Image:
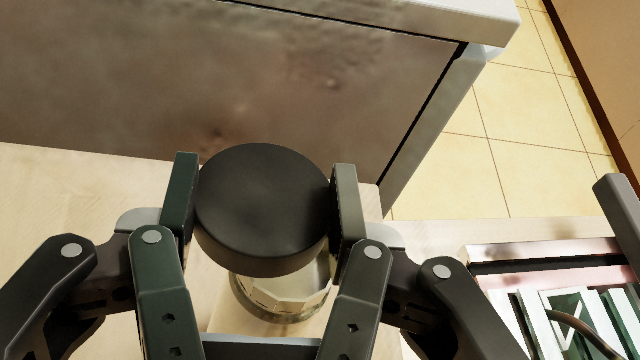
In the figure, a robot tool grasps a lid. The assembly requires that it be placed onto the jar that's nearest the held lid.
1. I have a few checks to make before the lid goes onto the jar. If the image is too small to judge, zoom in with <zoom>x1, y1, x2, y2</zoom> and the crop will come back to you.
<zoom>110, 30, 440, 360</zoom>
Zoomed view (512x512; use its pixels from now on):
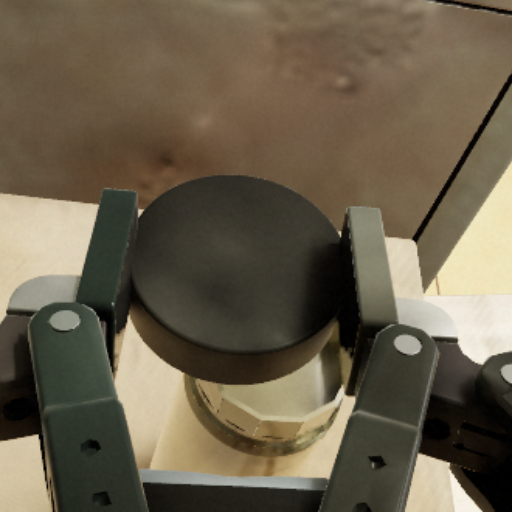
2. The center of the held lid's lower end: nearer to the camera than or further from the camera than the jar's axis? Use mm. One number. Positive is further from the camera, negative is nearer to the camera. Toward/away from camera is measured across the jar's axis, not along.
-12.1
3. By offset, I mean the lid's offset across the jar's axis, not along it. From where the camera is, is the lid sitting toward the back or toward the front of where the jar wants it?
front
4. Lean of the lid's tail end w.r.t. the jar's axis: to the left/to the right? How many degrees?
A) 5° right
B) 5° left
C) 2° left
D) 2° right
B
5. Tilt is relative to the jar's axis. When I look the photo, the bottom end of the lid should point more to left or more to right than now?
left
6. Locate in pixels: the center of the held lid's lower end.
(233, 291)
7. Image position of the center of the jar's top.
(279, 349)
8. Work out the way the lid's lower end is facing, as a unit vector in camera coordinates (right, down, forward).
[-0.18, 0.61, 0.77]
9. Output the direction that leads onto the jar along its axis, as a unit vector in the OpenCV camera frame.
[-0.27, 0.57, 0.77]
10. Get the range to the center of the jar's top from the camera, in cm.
24.5 cm
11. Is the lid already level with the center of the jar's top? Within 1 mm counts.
No
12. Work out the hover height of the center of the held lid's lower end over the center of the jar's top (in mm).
34.7 mm
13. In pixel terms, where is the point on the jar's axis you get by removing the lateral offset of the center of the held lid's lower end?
(313, 278)
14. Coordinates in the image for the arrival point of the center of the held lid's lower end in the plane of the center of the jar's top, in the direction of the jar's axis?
(207, 363)
